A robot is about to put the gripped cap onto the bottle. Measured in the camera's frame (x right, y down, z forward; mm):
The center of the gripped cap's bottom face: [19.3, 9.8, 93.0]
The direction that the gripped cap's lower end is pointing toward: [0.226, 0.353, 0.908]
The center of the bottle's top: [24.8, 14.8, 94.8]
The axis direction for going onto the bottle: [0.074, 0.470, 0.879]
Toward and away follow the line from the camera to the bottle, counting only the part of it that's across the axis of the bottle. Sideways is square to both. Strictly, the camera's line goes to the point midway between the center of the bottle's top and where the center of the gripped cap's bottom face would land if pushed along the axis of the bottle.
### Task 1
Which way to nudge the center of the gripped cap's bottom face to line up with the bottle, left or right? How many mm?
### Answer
Right, 6.2 mm
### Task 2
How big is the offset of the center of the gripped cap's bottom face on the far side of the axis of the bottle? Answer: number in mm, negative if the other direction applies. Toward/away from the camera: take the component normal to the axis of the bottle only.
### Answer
1.1
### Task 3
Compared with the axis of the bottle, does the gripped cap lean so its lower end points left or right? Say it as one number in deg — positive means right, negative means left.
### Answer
5
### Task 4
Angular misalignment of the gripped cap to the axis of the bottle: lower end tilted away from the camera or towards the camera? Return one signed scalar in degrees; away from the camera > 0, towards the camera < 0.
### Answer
10
